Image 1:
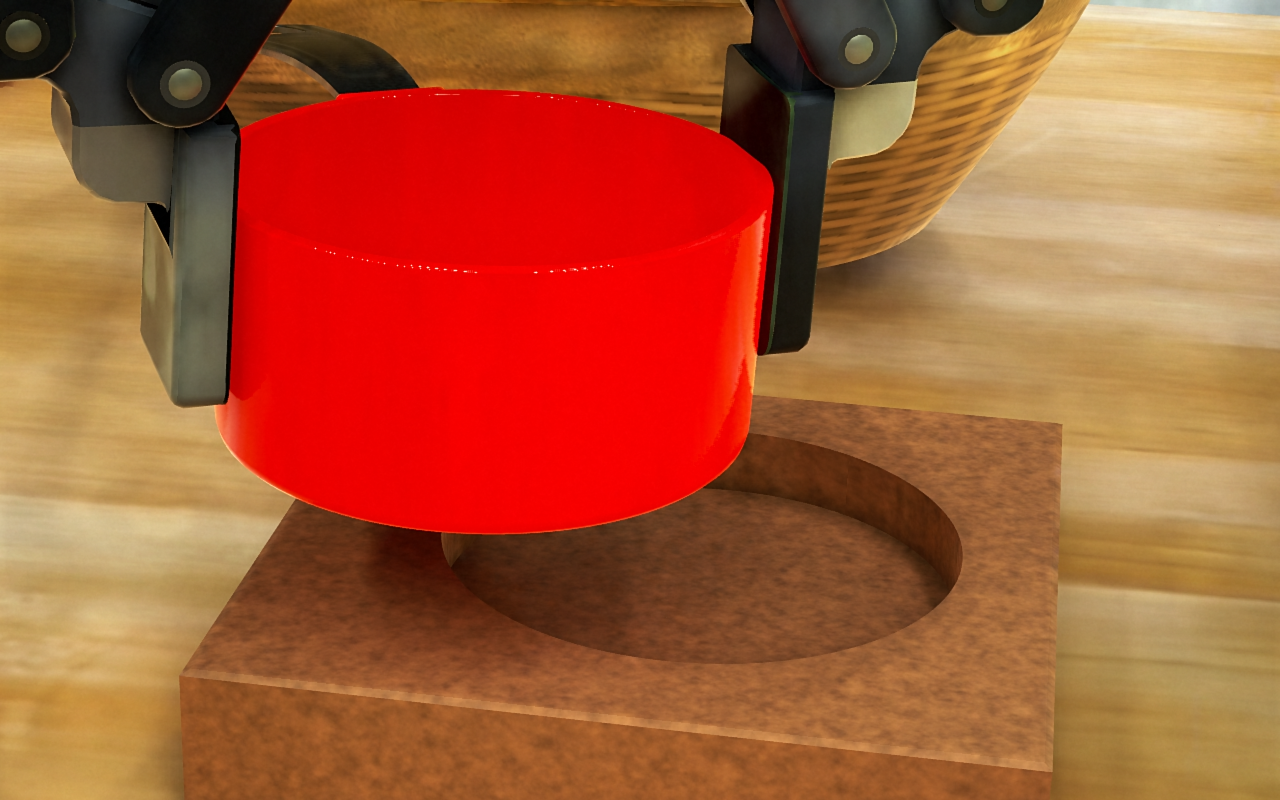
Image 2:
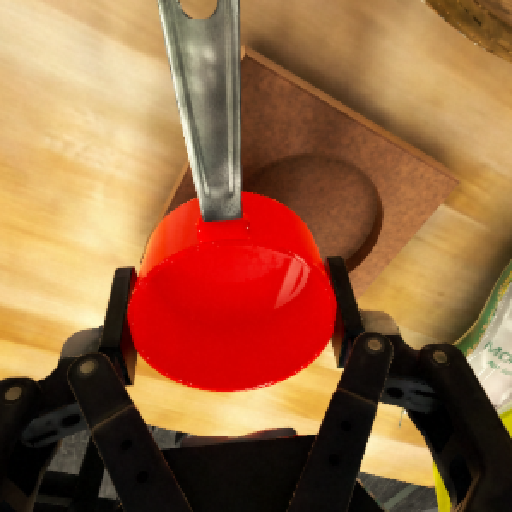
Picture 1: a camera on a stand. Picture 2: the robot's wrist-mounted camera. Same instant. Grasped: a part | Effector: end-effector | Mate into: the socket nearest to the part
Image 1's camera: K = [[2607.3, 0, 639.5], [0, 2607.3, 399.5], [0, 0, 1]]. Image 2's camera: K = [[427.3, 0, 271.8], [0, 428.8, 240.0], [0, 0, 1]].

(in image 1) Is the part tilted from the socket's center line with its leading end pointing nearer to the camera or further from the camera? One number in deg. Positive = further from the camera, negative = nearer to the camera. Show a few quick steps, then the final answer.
Leading end at [483, 422]
30 mm back along its center line: [488, 208]
If it were straight, that would be at [485, 208]
The difference has a component of 0.3 px further from the camera
At about 2.61 px/mm, that's 0.3 / 2.61 = 0.1 mm
Its rear end leans asin(0.1 / 30) = 0° that way
=> 0
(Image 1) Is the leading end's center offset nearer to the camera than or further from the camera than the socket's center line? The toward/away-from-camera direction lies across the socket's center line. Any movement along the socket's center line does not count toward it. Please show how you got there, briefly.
Image 1: leading end at [483, 422], socket at [701, 535]
Image 2: leading end at [232, 265], socket at [304, 228]
Let g be the gap along the axis, d the offset away from image 1's camera, and s the offset to the right in image 1
s ≈ -30.3 mm
In image 1 it looks 13.6 mm out along the axis: 0.9 g + 0.44 d + 0.02 s = 13.6
In image 2 it looks 7.1 mm out along the axis: 0.55 g - 0.68 d + 0.49 s = 7.1
Solving: g = 22.6 mm, d = -14.0 mm
=> Nearer
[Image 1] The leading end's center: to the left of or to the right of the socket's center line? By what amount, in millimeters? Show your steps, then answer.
Leading end at [483, 422], socket at [701, 535]
Gap along the axis ≈ 22.7 mm
Pushed straight in, it lands at [482, 574]
Its miss has a component of 218.3 px to the left
Scale that way ≈ 7.21 px/mm
Offset = 218.3 / 7.21 = 30.3 mm
=> Left, 30.3 mm
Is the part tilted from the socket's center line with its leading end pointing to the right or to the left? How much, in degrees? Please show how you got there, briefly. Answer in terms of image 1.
Leading end at [483, 422]
30 mm back along its center line: [488, 208]
If it were straight, that would be at [485, 208]
The difference has a component of 3.0 px to the right
At about 7.81 px/mm, that's 3.0 / 7.81 = 0.4 mm
Its rear end leans asin(0.4 / 30) = 1° that way, so its leading end points to the left
=> Left, 1°
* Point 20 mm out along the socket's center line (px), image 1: [707, 405]
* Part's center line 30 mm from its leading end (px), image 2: [234, 316]
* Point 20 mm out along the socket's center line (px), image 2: [311, 253]
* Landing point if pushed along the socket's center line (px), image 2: [232, 235]
